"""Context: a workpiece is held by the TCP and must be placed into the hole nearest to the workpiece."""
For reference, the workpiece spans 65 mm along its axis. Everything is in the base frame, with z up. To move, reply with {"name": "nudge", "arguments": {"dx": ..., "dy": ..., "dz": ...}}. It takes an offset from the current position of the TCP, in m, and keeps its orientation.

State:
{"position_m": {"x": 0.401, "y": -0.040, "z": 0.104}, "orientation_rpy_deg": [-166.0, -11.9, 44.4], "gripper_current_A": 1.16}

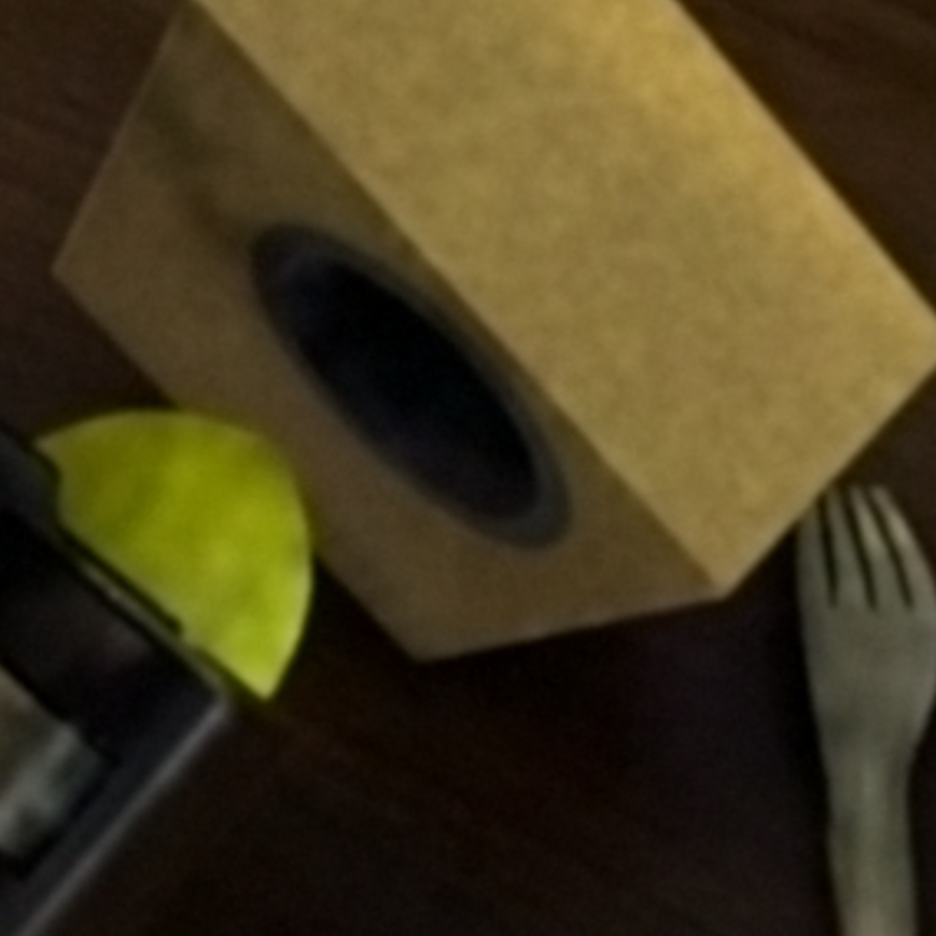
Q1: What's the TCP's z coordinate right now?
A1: 0.104 m

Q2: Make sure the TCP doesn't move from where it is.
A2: {"name": "nudge", "arguments": {"dx": 0.000, "dy": 0.000, "dz": 0.000}}
